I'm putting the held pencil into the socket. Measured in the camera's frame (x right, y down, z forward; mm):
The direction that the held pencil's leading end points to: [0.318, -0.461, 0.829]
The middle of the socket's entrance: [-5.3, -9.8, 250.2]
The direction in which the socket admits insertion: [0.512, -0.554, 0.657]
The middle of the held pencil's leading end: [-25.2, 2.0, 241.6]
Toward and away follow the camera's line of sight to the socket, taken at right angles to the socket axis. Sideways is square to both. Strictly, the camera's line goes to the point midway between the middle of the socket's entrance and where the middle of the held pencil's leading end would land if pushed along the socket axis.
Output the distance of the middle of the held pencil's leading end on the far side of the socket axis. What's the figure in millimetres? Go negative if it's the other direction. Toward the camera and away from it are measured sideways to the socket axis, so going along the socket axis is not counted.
8.6
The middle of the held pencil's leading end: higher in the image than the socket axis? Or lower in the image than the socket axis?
higher
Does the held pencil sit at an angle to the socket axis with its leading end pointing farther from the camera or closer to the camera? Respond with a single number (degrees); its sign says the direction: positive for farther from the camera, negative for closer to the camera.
15.4
